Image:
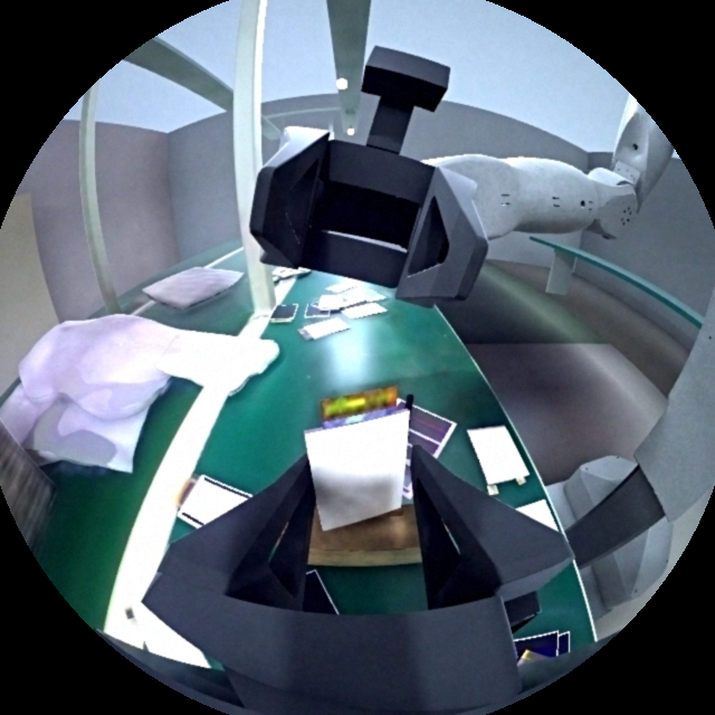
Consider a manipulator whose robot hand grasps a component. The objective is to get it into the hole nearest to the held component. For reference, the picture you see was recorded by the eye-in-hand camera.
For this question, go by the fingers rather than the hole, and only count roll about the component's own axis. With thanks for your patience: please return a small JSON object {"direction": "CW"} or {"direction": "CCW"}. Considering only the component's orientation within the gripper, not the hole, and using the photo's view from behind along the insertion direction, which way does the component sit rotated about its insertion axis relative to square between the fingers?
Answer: {"direction": "CCW"}
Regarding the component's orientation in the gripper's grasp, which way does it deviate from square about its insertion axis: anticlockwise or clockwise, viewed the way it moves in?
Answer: Anticlockwise
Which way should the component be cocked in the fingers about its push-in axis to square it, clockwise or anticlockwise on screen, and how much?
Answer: clockwise, 21.2°
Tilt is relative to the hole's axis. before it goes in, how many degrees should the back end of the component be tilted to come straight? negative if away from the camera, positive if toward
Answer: +15.5°
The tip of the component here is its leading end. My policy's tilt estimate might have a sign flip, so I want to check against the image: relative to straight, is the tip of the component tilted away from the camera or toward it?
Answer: The tip is tilted toward the camera.
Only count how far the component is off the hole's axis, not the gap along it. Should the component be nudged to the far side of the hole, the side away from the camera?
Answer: Yes
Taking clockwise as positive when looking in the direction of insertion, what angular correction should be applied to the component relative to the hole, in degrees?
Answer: 20.4°
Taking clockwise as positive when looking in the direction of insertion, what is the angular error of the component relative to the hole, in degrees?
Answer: -20.4°
